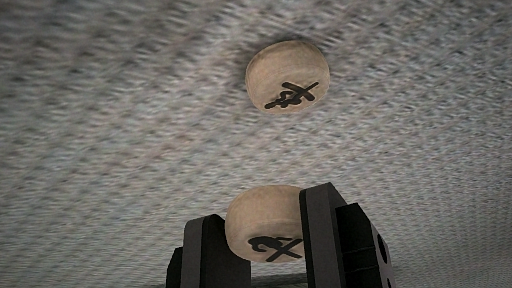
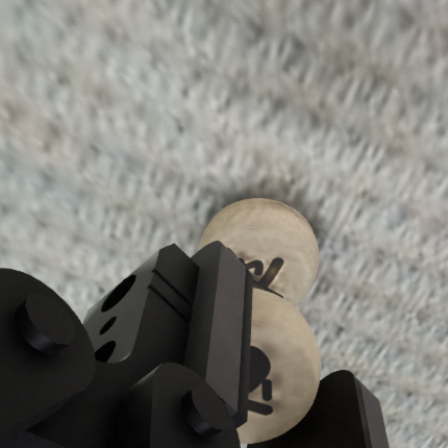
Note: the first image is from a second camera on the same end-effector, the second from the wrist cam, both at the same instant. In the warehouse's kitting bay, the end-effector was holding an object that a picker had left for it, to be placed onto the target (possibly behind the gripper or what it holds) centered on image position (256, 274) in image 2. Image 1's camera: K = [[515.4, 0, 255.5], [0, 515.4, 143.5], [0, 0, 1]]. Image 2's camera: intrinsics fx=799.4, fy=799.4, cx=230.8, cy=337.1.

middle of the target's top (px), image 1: [291, 93]
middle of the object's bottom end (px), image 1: [274, 206]
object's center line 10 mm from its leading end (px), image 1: [276, 243]
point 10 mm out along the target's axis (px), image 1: [299, 122]
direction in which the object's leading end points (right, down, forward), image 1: [-0.03, -0.81, 0.58]
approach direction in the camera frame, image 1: [-0.19, -0.86, 0.48]
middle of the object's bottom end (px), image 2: [240, 347]
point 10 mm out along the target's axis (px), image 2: [252, 306]
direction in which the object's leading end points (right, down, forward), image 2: [0.03, -0.54, 0.84]
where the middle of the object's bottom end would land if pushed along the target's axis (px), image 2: [256, 220]
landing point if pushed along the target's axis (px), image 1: [248, 93]
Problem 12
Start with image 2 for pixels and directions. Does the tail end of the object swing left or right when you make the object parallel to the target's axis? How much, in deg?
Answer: left, 3°
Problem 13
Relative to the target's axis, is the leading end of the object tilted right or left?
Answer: left
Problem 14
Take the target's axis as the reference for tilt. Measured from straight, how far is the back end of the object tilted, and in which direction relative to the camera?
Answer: 11°, toward the camera
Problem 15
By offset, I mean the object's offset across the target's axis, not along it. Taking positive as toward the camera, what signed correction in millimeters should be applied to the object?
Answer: -13.3 mm
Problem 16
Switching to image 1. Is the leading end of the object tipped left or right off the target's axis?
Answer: right
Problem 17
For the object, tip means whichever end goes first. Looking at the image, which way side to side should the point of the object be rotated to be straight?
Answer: Left
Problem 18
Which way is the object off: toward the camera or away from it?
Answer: Toward the camera, 5.6 mm.
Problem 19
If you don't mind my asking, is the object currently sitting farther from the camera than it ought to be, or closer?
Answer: closer
